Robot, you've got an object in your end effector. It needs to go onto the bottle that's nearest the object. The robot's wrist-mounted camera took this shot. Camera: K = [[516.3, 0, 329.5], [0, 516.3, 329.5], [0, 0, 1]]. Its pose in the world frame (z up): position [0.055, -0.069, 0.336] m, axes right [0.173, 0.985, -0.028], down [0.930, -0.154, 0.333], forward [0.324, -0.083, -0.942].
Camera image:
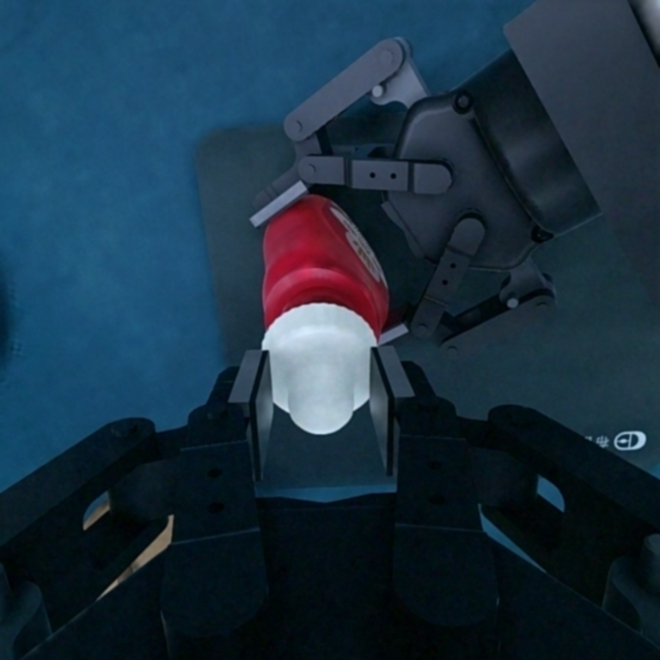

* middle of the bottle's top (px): [319, 336]
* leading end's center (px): [319, 352]
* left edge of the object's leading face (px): [261, 347]
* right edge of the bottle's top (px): [362, 342]
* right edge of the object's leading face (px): [376, 356]
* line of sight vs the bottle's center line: 20°
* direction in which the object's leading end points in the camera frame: [-0.03, -0.55, 0.83]
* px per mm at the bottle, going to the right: 2.9
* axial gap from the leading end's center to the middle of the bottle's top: 8.3 mm
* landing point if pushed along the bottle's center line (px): [320, 343]
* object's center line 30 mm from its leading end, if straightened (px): [314, 392]

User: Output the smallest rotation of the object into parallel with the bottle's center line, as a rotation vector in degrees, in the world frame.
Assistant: [1, -14, 0]

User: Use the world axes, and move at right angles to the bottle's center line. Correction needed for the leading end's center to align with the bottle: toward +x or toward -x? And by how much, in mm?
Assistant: -x, 2.6 mm

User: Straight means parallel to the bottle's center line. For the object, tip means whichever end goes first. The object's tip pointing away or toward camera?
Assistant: toward

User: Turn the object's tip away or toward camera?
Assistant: away

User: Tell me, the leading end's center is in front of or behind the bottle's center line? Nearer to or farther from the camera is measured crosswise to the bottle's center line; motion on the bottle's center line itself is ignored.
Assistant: behind

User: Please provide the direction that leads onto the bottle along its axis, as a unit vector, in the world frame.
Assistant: [0.00, 0.00, -1.00]

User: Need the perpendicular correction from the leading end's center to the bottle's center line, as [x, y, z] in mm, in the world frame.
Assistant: [-2.6, -0.1, 0.0]

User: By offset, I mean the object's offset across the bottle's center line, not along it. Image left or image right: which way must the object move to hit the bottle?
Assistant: Image left

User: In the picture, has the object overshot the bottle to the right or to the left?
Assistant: It has overshot to the right.

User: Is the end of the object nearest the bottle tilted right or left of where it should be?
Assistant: left
